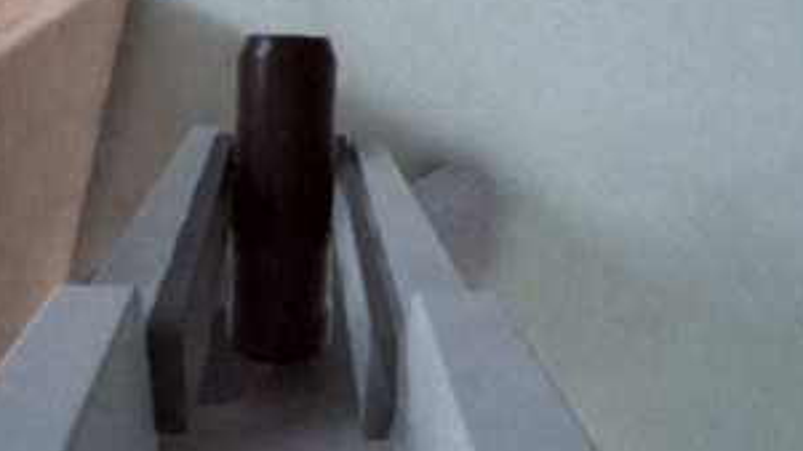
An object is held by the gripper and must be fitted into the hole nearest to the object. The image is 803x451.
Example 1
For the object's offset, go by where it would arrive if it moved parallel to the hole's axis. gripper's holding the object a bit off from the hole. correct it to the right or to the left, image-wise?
to the left
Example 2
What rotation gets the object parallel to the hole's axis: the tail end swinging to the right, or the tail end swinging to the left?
Left
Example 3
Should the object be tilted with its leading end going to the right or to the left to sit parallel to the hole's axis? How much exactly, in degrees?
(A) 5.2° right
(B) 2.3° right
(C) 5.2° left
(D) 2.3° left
B
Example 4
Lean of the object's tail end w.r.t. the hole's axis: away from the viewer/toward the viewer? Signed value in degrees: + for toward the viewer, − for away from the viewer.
-12.2
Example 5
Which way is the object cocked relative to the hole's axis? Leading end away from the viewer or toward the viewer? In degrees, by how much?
12.2° toward
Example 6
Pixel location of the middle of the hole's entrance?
(216, 351)
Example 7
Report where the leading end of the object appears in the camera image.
(279, 332)
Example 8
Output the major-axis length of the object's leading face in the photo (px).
103
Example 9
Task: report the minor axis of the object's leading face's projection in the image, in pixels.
59
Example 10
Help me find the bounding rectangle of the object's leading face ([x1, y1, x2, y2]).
[227, 305, 330, 365]
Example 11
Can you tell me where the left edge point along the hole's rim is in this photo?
(153, 355)
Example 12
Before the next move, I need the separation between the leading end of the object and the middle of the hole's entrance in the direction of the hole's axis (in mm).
4
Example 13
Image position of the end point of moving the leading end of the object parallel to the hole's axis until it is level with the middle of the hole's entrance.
(278, 351)
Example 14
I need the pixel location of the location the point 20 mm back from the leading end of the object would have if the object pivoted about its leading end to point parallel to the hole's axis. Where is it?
(279, 226)
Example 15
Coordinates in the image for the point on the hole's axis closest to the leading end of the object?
(215, 332)
